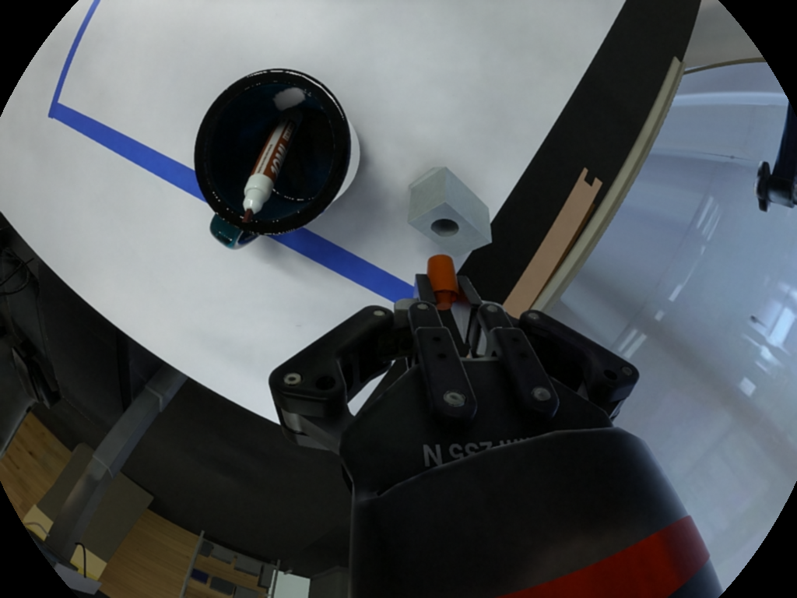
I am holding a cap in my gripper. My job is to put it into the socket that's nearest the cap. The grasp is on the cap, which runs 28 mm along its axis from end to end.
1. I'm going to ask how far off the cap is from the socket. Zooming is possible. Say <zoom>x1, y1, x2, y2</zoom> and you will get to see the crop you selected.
<zoom>370, 150, 540, 320</zoom>
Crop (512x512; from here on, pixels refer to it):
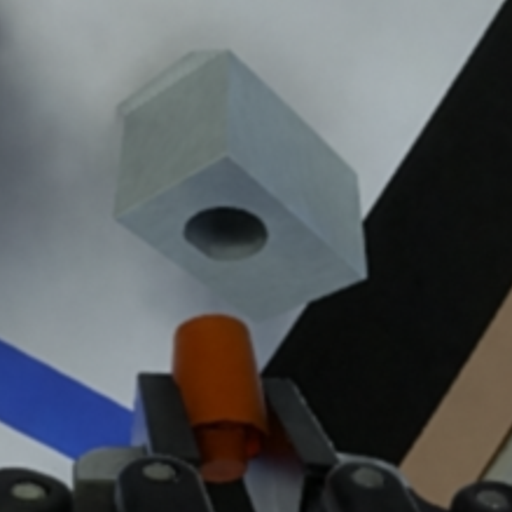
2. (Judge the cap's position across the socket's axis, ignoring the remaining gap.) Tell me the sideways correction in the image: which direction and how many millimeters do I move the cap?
Right, 2.2 mm
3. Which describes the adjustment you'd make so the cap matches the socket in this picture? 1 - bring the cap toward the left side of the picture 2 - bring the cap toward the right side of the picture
2
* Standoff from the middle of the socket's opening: 33.2 mm
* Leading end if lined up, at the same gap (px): (221, 363)
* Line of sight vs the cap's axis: 57 deg
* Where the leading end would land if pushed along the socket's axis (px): (216, 205)
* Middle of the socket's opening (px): (225, 234)
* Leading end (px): (211, 335)
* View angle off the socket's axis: 50 deg
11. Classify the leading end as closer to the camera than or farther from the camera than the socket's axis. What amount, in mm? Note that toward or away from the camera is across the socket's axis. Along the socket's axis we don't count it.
9.6 mm closer
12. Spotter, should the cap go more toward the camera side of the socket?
No
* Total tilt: 6 deg
